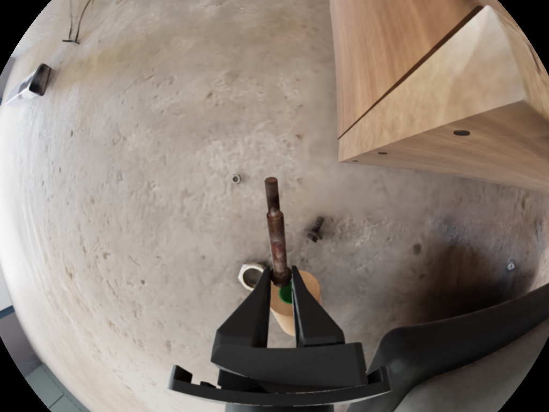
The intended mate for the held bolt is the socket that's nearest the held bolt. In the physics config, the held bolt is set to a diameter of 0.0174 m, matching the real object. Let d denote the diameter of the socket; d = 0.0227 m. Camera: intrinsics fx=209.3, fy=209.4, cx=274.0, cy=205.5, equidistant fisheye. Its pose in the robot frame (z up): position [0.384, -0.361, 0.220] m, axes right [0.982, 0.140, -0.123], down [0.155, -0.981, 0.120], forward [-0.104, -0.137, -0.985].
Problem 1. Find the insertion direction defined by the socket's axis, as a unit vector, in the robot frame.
[0.27, -0.82, -0.51]
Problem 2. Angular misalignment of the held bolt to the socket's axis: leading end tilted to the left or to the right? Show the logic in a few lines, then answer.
Leading end at (281,281)
50 mm back along its center line: (277,237)
If it were straight, that would be at (266,239)
The difference has a component of 10.2 px to the right
At about 1.59 px/mm, that's 10.2 / 1.59 = 6.4 mm
Its tail end leans asin(6.4 / 50) = 7° that way, so its leading end points to the left
Final answer: left
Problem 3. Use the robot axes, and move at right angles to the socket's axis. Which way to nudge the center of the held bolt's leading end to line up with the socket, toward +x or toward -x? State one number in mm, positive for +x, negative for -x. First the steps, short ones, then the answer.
Move to the right ≈ 5.8 mm, along [0.88, 0.42, -0.21]
Move away from the viewer ≈ -0.5 mm, along [-0.39, 0.39, -0.83]
x: 5.8 × 0.88 + -0.5 × -0.39 = 5.3 mm
Final answer: +5.3
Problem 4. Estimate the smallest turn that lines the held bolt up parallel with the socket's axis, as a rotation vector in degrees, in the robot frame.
[2, -3, 6]
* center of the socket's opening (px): (292,291)
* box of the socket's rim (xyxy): [279, 280, 305, 302]
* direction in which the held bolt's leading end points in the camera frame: [0.08, 0.80, 0.59]
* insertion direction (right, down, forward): [0.21, 0.78, 0.58]
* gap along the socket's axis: 20.6 mm
